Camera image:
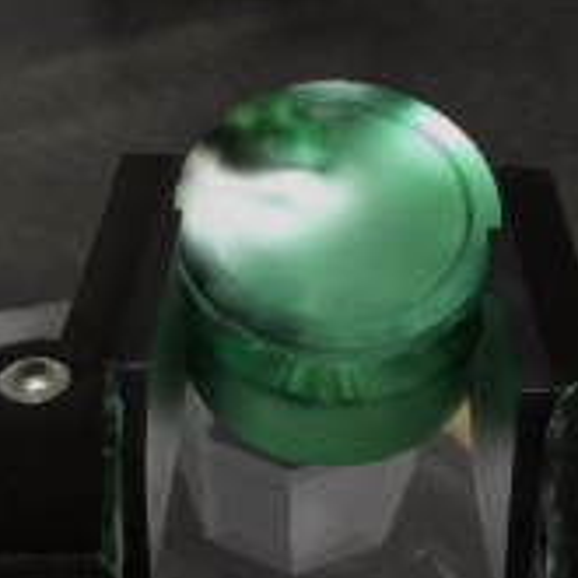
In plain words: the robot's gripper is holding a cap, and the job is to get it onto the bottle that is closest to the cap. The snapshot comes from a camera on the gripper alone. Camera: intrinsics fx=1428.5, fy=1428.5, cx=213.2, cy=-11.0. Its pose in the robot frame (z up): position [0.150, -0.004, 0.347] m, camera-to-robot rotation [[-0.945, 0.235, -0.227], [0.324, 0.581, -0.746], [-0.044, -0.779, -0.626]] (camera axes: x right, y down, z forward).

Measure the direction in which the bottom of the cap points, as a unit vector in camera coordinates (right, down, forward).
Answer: [0.04, 0.71, 0.71]

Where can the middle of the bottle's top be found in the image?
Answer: (294, 372)

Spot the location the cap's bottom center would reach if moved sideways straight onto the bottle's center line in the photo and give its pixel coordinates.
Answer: (293, 341)

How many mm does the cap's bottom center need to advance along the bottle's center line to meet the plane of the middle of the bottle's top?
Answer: 4.9 mm

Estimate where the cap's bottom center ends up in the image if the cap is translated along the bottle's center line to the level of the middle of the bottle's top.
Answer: (329, 354)

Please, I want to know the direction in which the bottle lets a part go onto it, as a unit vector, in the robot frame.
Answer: [0.00, 0.00, -1.00]

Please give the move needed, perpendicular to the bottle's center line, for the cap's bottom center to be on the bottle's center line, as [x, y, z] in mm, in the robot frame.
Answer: [4.1, 0.8, 0.0]

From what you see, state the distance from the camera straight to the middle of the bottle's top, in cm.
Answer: 14.9 cm

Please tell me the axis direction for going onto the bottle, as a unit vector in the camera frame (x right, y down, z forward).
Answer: [0.04, 0.78, 0.63]

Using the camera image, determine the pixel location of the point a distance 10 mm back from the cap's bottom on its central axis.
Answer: (331, 266)

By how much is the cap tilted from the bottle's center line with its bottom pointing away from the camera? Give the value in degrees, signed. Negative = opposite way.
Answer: +6

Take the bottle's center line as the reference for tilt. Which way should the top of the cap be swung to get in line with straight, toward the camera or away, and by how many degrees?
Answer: Away from the camera, 6°

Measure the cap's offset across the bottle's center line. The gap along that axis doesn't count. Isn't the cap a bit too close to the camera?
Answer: No

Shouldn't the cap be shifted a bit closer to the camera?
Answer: Yes

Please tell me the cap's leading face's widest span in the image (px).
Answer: 308

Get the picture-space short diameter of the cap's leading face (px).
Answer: 268

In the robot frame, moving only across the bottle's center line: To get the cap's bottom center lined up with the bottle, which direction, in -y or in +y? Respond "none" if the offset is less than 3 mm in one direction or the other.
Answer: none
